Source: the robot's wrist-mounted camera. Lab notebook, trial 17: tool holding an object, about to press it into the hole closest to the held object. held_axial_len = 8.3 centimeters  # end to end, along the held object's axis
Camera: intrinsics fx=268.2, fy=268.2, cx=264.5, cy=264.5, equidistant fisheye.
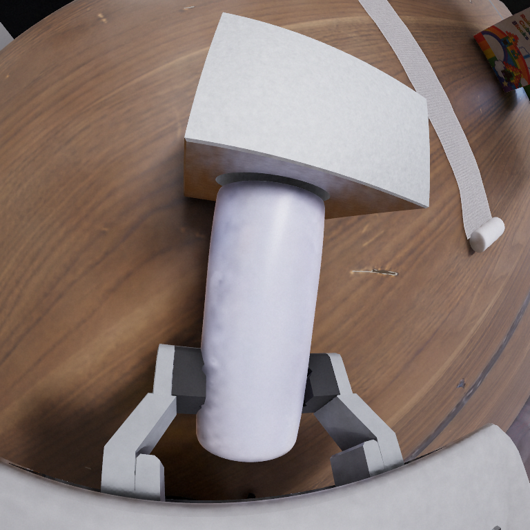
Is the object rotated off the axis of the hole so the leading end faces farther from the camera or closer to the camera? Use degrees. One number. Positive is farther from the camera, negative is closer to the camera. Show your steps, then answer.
Leading end at (272,197)
50 mm back along its center line: (255,352)
If it were straight, that would be at (251,347)
The difference has a component of 5.7 px closer to the camera
At about 1.09 px/mm, that's 5.7 / 1.09 = 5.2 mm
Its tail end leans asin(5.2 / 50) = 6° that way, so its leading end points farther from the camera
Answer: 6

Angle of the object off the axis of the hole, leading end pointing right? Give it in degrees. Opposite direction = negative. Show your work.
Leading end at (272,197)
50 mm back along its center line: (255,352)
If it were straight, that would be at (251,347)
The difference has a component of 5.1 px right
At about 3.07 px/mm, that's 5.1 / 3.07 = 1.7 mm
Its tail end leans asin(1.7 / 50) = 2° that way, so its leading end points left
Answer: -2

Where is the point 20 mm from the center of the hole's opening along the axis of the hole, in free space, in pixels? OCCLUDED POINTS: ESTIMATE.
(264,250)

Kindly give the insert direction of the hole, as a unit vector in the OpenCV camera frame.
[0.14, -0.99, -0.05]

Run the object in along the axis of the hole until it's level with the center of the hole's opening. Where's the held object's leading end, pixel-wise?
(273,189)

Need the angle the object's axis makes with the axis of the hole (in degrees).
6°
